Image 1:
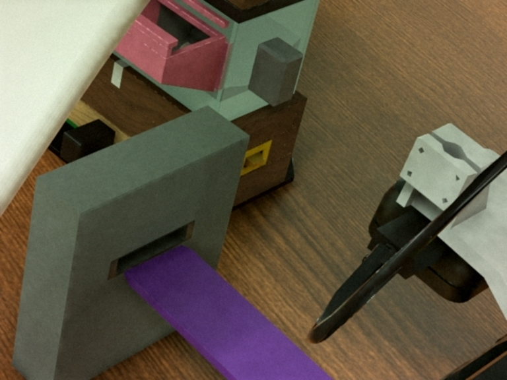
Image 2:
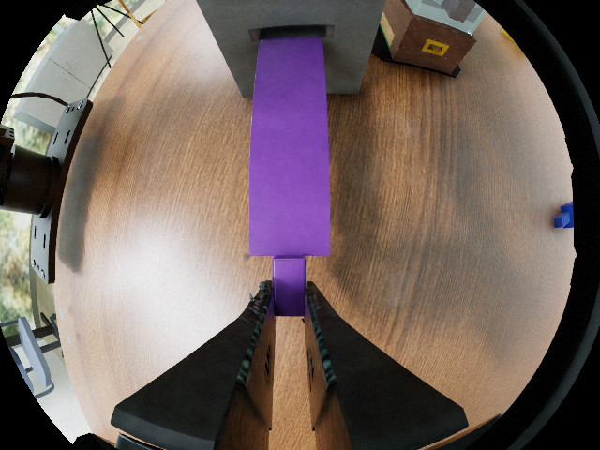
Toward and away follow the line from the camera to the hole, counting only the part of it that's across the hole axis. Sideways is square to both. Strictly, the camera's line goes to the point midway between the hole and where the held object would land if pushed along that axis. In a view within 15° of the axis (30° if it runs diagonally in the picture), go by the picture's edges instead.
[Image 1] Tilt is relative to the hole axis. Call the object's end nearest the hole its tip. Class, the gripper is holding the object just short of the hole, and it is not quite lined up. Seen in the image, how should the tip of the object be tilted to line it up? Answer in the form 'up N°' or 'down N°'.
down 3°
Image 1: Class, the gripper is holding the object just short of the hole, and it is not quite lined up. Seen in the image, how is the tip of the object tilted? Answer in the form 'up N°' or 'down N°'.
up 3°
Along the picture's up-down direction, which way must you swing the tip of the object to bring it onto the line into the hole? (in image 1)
Downward
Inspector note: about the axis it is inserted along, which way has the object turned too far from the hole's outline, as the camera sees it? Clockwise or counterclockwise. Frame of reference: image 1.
clockwise
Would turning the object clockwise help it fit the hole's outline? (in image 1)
No.
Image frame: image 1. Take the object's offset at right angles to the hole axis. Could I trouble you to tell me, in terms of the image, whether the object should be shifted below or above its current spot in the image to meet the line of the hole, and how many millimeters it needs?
Above, 2.8 mm
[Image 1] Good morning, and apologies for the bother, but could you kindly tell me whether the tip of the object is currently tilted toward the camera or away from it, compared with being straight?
Toward
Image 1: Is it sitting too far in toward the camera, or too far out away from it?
Too far out away from it
